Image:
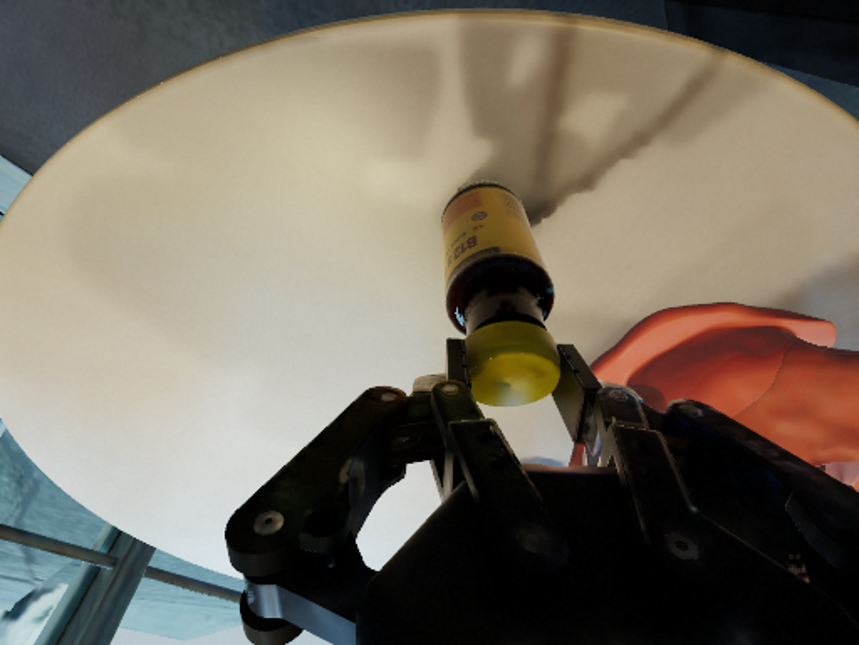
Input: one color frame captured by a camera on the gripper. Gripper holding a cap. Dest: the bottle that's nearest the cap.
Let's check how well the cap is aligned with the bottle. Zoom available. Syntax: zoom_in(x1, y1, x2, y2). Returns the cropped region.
zoom_in(410, 280, 580, 450)
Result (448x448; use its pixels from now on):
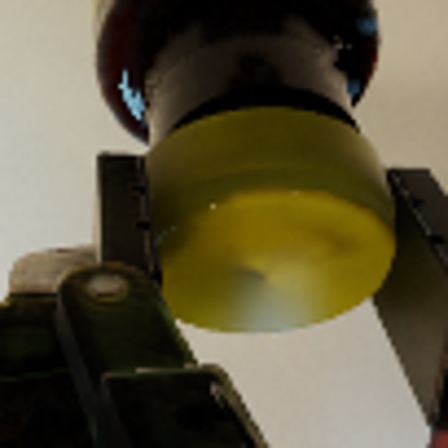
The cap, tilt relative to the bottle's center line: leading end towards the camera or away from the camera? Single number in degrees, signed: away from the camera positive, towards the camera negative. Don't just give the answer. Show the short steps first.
Leading end at (253, 192)
10 mm back along its center line: (260, 246)
If it were straight, that would be at (262, 240)
The difference has a component of 5.1 px away from the camera
At about 4.41 px/mm, that's 5.1 / 4.41 = 1.2 mm
Its tail end leans asin(1.2 / 10) = 7° that way, so its leading end points towards the camera
Answer: -7
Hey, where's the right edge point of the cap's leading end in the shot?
(384, 173)
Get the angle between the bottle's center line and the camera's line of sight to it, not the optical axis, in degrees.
46
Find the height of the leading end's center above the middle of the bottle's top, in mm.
2.6
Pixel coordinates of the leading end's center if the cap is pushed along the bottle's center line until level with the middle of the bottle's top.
(251, 180)
